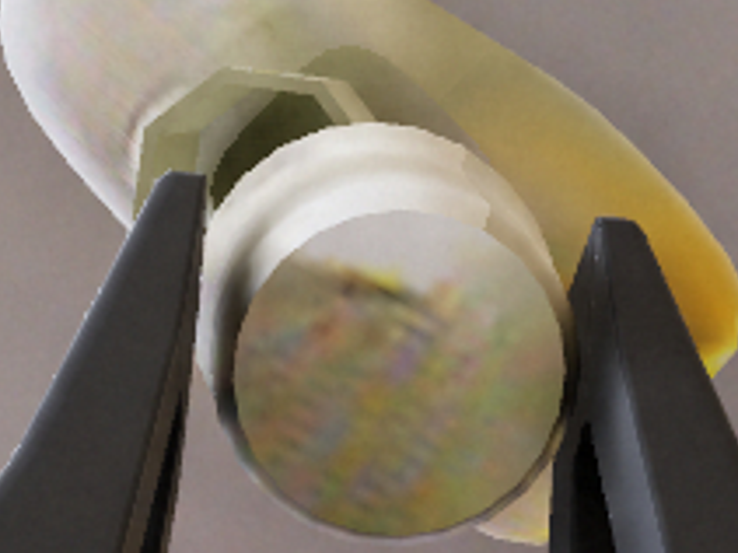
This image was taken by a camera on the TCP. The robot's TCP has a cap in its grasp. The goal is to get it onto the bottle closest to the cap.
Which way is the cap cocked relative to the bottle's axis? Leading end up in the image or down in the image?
Up
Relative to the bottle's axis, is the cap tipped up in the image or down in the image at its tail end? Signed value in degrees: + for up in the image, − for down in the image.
-4
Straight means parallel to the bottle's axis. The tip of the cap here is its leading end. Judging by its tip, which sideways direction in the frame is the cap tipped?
Left
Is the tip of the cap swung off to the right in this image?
No.
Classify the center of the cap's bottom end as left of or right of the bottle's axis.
Right
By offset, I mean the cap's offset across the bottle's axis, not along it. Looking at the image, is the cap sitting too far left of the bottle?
No
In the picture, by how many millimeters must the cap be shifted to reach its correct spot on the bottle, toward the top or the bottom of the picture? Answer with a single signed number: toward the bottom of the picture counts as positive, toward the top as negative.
-7.7 mm
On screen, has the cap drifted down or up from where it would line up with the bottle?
Down
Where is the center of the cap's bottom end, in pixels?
[372, 302]
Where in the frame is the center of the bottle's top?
[256, 194]
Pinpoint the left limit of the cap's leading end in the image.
[191, 306]
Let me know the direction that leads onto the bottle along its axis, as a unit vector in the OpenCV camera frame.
[0.08, -0.08, 0.99]
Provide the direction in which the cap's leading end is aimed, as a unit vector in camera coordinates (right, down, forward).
[-0.09, -0.15, 0.98]
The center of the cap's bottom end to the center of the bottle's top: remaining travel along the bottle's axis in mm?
Hard to tell from nearly end-on: about 4 to 22 mm. A side view would help.
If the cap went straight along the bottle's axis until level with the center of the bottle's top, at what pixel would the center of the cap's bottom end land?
[392, 277]
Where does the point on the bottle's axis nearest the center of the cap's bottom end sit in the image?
[219, 208]
